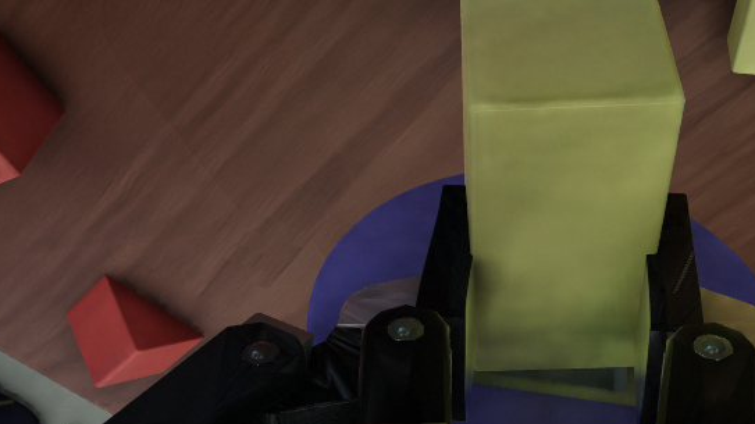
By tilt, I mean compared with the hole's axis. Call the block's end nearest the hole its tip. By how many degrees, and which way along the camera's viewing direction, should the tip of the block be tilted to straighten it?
6° toward the camera

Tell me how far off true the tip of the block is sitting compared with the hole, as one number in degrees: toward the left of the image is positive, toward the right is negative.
-4°

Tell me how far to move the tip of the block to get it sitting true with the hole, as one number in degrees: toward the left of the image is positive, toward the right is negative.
4°

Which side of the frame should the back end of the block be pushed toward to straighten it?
Right

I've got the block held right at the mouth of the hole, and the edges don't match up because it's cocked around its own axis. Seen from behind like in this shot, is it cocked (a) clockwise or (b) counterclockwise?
b

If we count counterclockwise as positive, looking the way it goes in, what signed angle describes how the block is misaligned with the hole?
9°

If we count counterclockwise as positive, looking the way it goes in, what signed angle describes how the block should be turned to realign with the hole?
-9°

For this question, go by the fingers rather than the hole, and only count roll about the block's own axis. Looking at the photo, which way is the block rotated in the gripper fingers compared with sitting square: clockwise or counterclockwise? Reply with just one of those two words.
counterclockwise

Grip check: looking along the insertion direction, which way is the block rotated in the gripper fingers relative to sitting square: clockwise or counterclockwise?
Counterclockwise
